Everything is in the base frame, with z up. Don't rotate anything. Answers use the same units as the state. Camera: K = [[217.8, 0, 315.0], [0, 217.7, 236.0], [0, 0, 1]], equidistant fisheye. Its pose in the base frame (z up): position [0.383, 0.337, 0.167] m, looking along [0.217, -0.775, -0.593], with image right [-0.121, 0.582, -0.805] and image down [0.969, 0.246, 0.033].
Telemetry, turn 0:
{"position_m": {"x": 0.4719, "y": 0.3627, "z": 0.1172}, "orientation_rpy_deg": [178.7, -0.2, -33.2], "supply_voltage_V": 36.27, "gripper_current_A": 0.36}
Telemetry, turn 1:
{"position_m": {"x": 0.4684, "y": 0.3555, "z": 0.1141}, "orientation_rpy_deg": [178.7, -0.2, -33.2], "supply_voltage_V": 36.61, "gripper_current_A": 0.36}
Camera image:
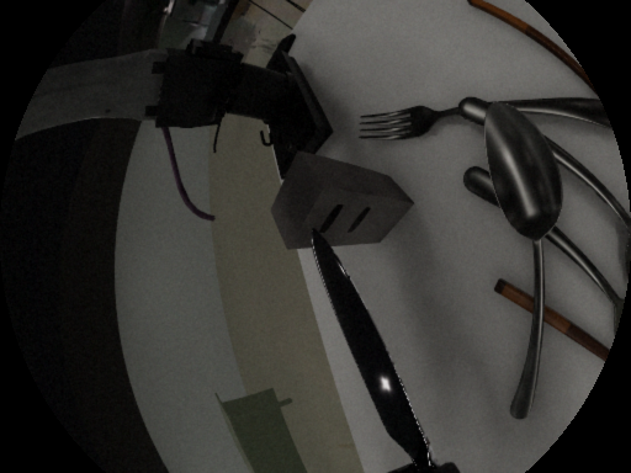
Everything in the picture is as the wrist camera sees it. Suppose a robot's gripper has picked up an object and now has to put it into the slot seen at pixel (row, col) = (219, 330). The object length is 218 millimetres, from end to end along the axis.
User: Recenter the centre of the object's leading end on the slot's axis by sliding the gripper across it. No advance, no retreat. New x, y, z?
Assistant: {"x": 0.4664, "y": 0.3569, "z": 0.1007}
